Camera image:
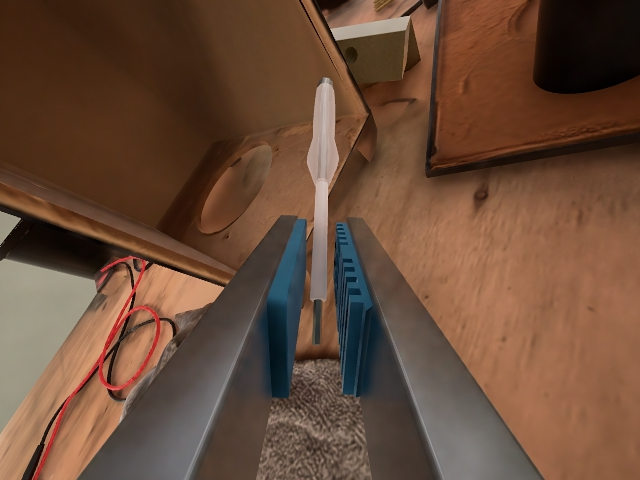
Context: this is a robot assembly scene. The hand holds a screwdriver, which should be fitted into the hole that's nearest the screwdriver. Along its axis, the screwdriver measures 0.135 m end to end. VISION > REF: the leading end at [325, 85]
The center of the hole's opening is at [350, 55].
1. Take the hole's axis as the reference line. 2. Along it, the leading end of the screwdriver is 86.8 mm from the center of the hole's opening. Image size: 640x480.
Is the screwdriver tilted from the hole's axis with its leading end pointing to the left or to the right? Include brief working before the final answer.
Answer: Leading end at [325, 85]
50 mm back along its center line: [323, 141]
If it were straight, that would be at [293, 129]
The difference has a component of 28.5 px to the right
At about 2.15 px/mm, that's 28.5 / 2.15 = 13.3 mm
Its tail end leans asin(13.3 / 50) = 15° that way, so its leading end points to the left
Final answer: left
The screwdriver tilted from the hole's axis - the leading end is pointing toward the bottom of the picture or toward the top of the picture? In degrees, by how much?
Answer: up, 5°
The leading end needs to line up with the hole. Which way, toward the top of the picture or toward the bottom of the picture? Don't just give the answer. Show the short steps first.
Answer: Leading end at [325, 85], hole at [350, 55]
Gap along the axis ≈ 86.8 mm
Pushed straight in, it lands at [356, 41]
Its miss has a component of 14.5 px toward the top of the picture
Scale that way ≈ 1.58 px/mm
Offset = 14.5 / 1.58 = 9.2 mm
Final answer: down
